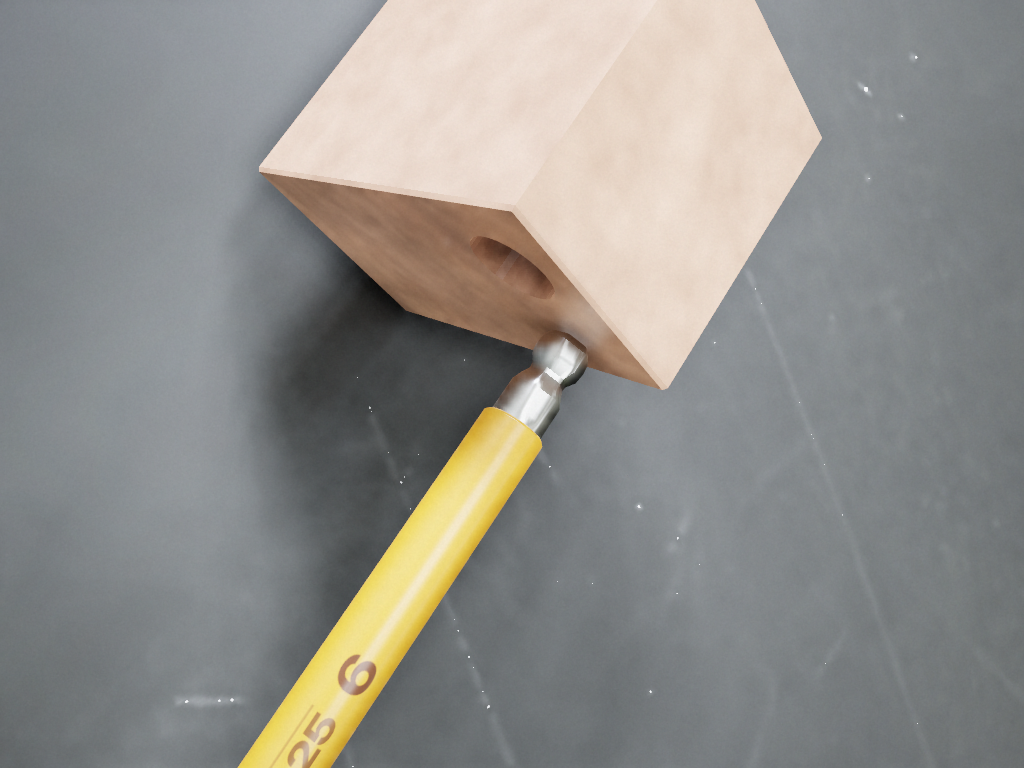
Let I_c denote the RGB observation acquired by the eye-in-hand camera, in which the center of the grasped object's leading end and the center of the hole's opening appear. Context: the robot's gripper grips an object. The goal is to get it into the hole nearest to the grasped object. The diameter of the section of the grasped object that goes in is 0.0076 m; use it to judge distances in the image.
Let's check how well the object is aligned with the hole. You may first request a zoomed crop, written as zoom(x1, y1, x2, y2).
zoom(300, 130, 750, 580)
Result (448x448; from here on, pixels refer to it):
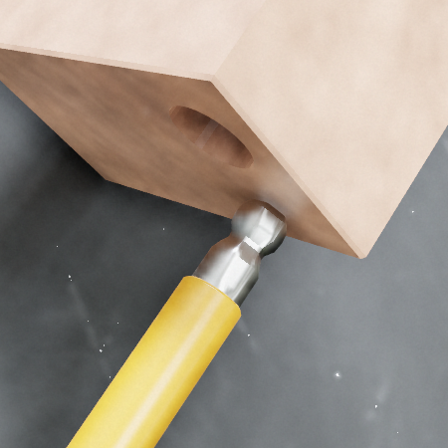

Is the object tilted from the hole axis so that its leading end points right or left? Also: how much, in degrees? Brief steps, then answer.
Leading end at [269, 211]
20 mm back along its center line: [170, 357]
If it were straight, that would be at [173, 359]
The difference has a component of 3.7 px left
At about 9.24 px/mm, that's 3.7 / 9.24 = 0.4 mm
Its back end leans asin(0.4 / 20) = 1° that way, so its leading end points right
Answer: right, 1 deg

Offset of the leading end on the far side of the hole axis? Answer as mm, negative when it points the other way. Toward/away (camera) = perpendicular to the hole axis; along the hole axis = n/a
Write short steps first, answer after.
Leading end at [269, 211], hole at [211, 137]
Gap along the axis ≈ 0.7 mm
Pushed straight in, it lands at [272, 206]
Its miss has a component of 22.7 px farther from the camera
Scale that way ≈ 2.76 px/mm
Offset = 22.7 / 2.76 = 8.2 mm
Answer: 8.2

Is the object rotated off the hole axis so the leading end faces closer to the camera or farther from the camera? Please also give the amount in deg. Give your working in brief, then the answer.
Leading end at [269, 211]
20 mm back along its center line: [170, 357]
If it were straight, that would be at [173, 359]
The difference has a component of 0.8 px closer to the camera
At about 1.07 px/mm, that's 0.8 / 1.07 = 0.7 mm
Its back end leans asin(0.7 / 20) = 2° that way, so its leading end points farther from the camera
Answer: farther, 2 deg
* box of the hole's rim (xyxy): [169, 105, 253, 168]
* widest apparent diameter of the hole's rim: 100 px
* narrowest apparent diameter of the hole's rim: 31 px
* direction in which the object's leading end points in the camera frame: [0.55, -0.80, 0.25]
